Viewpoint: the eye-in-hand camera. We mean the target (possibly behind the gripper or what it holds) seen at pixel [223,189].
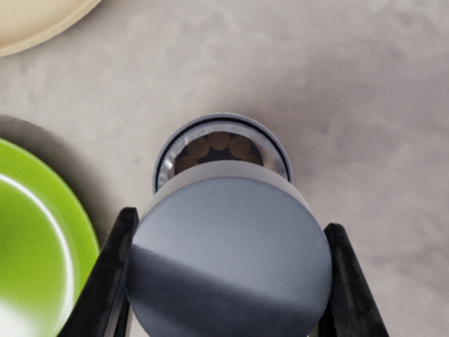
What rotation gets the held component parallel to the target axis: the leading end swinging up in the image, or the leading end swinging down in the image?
down
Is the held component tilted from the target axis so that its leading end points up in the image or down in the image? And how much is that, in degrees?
10° up
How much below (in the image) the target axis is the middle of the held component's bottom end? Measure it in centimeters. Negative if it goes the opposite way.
1.43
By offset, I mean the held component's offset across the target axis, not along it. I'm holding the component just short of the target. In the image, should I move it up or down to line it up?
up
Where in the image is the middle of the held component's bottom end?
(227, 249)
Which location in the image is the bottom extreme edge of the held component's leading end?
(227, 332)
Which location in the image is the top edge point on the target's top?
(223, 123)
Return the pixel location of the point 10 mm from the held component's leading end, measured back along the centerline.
(228, 265)
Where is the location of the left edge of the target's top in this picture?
(157, 189)
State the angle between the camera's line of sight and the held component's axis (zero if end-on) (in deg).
22
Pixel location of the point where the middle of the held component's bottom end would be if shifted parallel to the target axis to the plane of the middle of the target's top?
(225, 234)
